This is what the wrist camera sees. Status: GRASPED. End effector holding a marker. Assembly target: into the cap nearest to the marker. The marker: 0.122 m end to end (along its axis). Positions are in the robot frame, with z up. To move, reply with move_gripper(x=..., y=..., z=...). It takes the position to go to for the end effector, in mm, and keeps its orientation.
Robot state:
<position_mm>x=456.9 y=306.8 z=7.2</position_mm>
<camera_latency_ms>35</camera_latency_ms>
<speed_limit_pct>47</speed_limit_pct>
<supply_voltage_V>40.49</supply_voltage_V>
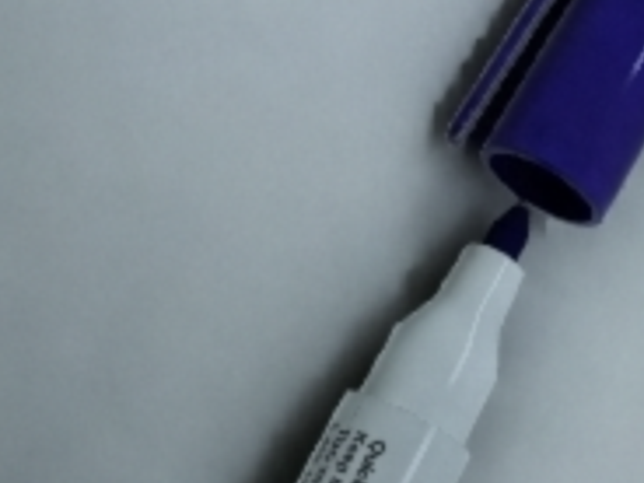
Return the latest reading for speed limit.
47%

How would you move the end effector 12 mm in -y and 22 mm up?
move_gripper(x=456.9, y=294.8, z=29.2)
